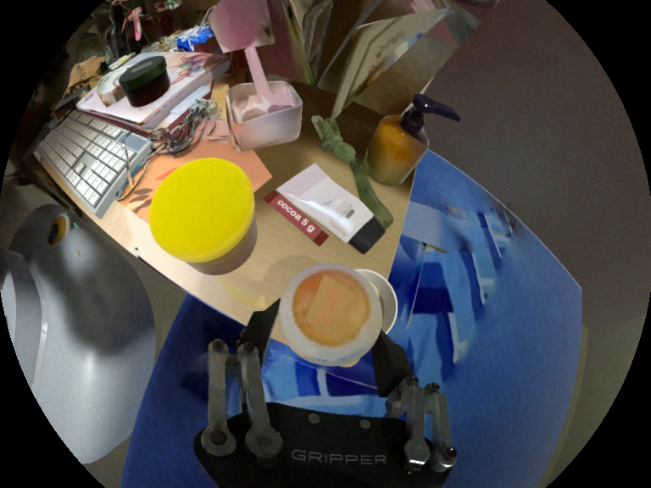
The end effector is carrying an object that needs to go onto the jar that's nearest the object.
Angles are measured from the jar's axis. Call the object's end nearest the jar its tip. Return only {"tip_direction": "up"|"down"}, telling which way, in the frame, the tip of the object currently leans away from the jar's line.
{"tip_direction": "down"}
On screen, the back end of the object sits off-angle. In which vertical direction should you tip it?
Down
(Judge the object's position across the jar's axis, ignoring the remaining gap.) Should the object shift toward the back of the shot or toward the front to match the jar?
Toward the back
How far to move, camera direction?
33 mm away from the camera.
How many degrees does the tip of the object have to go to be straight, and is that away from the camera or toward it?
4°, away from the camera
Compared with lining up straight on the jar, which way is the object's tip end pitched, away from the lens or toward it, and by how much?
Toward the lens, 4°
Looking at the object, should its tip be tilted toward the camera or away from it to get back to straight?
away
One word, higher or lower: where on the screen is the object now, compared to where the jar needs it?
lower
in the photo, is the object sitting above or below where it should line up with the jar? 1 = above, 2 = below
2
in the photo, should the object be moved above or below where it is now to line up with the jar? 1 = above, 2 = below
1
